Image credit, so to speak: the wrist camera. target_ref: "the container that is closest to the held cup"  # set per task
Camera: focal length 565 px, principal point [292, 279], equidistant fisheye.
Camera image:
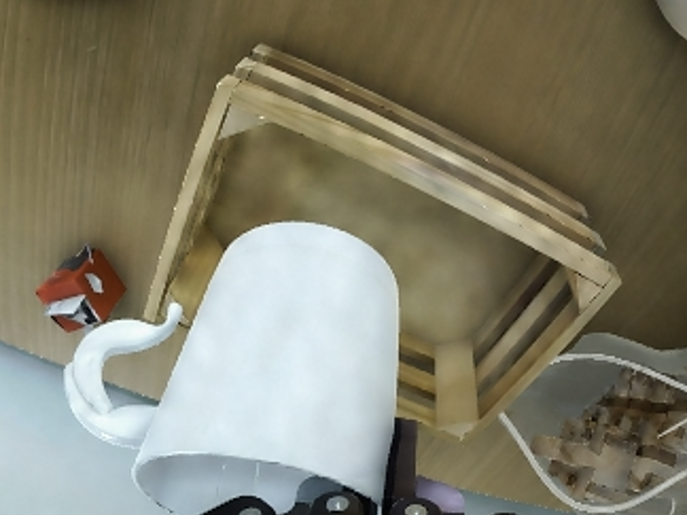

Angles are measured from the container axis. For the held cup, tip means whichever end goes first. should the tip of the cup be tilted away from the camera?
yes
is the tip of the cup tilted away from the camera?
no
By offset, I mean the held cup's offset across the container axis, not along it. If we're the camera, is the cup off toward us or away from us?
toward us
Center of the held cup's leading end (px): [307, 289]
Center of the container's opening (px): [370, 302]
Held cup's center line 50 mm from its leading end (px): [281, 411]
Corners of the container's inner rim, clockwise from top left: [227, 101], [606, 287], [462, 437], [155, 313]
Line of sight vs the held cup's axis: 49.0°
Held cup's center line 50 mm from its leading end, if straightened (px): [281, 393]
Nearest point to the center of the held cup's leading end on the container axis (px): [369, 316]
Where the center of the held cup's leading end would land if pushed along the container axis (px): [310, 275]
